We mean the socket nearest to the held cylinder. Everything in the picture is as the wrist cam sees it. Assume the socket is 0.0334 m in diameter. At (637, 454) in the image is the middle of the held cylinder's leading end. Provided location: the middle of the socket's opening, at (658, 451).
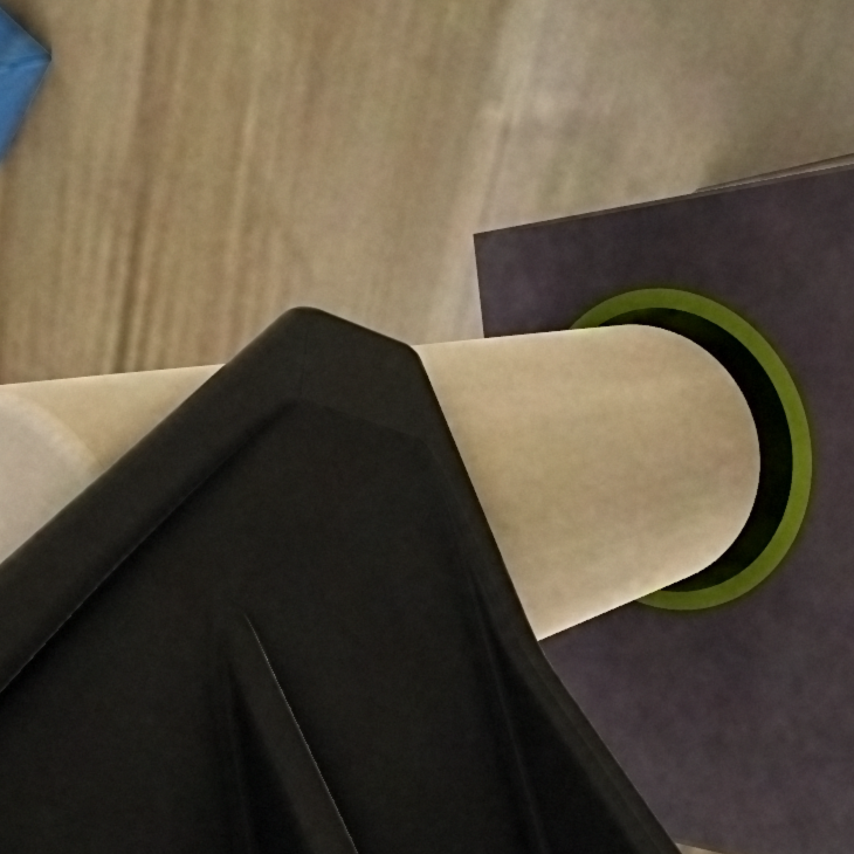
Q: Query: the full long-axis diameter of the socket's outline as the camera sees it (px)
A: 287 px

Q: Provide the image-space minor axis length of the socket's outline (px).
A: 243 px

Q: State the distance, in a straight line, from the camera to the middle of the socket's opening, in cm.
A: 16.0 cm

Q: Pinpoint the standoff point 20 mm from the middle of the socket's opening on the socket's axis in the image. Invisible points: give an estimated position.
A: (555, 478)

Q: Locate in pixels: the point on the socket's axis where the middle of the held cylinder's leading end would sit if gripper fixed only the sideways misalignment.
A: (639, 456)

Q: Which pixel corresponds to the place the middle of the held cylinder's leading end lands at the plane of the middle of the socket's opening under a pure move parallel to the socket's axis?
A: (657, 449)

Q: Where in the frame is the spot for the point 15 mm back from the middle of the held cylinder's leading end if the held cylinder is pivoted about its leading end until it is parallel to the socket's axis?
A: (558, 475)

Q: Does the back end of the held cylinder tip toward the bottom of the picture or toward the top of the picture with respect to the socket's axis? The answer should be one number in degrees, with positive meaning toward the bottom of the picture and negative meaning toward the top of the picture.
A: 0

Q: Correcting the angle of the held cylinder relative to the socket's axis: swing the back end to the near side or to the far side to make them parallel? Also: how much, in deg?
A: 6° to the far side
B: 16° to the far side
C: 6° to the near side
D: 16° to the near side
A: A

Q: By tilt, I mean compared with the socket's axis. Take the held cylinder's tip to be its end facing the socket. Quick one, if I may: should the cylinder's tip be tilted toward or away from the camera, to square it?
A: Toward

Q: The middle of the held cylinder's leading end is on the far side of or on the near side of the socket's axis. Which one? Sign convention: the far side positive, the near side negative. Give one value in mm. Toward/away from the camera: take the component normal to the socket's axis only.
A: 0.2
